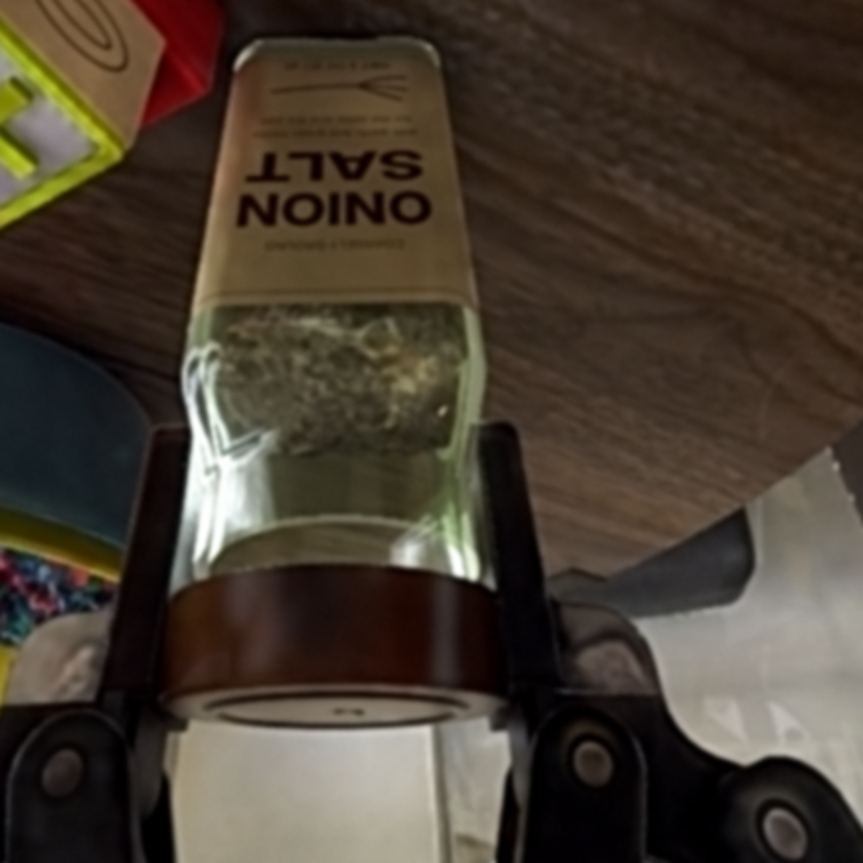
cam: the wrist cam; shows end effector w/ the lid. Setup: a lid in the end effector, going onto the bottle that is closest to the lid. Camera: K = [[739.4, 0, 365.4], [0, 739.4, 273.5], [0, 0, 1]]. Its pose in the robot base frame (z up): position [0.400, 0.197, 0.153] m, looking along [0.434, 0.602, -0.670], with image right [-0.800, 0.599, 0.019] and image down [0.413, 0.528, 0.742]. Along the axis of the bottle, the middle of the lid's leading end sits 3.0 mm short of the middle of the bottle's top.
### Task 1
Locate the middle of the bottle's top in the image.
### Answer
(337, 575)
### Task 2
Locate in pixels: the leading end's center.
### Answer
(338, 609)
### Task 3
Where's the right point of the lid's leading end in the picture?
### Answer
(502, 608)
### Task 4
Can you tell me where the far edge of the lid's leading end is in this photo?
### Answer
(337, 642)
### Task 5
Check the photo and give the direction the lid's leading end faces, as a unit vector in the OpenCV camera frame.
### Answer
[-0.01, -0.80, 0.60]
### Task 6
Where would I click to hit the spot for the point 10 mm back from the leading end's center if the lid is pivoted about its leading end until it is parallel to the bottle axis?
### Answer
(337, 690)
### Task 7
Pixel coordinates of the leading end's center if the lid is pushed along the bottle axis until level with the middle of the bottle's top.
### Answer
(338, 586)
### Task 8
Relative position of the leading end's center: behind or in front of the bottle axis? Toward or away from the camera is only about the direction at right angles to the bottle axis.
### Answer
Behind
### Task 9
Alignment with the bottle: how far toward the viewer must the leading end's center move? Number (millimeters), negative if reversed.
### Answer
4.2
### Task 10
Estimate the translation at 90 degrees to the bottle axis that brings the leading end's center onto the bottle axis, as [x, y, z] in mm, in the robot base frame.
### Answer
[-2.6, -3.3, 0.0]
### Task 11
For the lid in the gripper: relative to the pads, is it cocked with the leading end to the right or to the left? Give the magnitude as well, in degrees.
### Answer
Right, 0.3°
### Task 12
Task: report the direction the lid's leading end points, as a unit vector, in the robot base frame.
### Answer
[-0.06, -0.07, -1.00]
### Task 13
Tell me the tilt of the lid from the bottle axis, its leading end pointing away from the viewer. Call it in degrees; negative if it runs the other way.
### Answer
-5.2
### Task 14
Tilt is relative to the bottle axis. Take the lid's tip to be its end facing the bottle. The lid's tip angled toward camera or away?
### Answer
toward
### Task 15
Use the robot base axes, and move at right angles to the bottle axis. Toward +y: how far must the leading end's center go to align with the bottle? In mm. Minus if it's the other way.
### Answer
-3.3
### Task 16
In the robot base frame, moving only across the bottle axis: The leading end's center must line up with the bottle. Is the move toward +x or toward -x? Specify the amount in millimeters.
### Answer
-x, 2.6 mm
